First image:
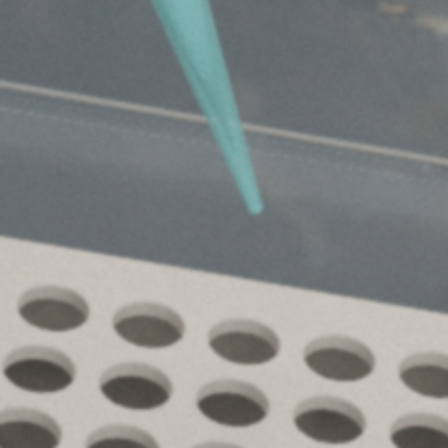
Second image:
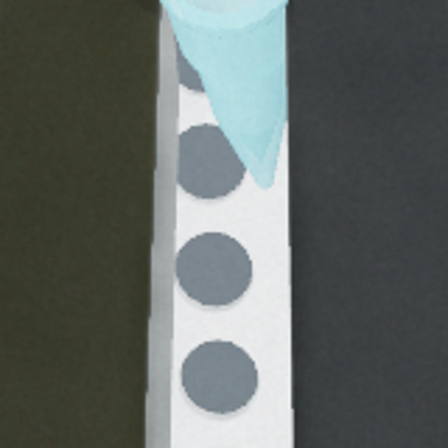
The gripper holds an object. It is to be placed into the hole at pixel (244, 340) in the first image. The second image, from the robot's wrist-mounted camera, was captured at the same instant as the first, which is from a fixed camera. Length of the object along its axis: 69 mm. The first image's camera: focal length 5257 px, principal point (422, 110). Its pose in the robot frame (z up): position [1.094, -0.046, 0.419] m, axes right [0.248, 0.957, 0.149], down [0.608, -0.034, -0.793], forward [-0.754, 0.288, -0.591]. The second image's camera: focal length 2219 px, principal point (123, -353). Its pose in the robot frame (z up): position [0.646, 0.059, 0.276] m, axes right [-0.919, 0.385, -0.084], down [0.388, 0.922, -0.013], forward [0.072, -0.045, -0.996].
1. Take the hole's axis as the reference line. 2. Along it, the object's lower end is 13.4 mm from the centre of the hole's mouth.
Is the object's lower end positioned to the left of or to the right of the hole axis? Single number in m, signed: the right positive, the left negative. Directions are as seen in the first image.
-0.0011

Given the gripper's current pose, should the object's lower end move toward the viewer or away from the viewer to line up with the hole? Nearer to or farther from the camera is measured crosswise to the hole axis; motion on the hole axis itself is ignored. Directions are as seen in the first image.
Toward
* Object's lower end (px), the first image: (255, 209)
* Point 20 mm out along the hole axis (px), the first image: (268, 196)
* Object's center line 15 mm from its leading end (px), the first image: (215, 98)
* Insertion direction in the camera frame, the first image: [-0.15, 0.79, 0.59]
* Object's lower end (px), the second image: (264, 180)
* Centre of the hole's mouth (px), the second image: (207, 164)
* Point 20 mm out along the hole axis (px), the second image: (196, 213)
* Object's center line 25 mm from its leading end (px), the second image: (253, 116)
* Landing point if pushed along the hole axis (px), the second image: (267, 149)
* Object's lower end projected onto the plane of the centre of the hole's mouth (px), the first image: (239, 305)

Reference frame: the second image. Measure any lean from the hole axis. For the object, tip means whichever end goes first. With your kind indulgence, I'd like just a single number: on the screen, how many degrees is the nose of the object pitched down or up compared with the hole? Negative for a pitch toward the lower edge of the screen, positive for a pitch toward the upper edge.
-24°

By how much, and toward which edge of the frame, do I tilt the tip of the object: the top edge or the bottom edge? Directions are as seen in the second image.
24° toward the top edge

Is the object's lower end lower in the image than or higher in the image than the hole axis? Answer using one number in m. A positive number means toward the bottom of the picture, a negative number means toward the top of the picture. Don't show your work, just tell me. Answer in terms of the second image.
-0.0015
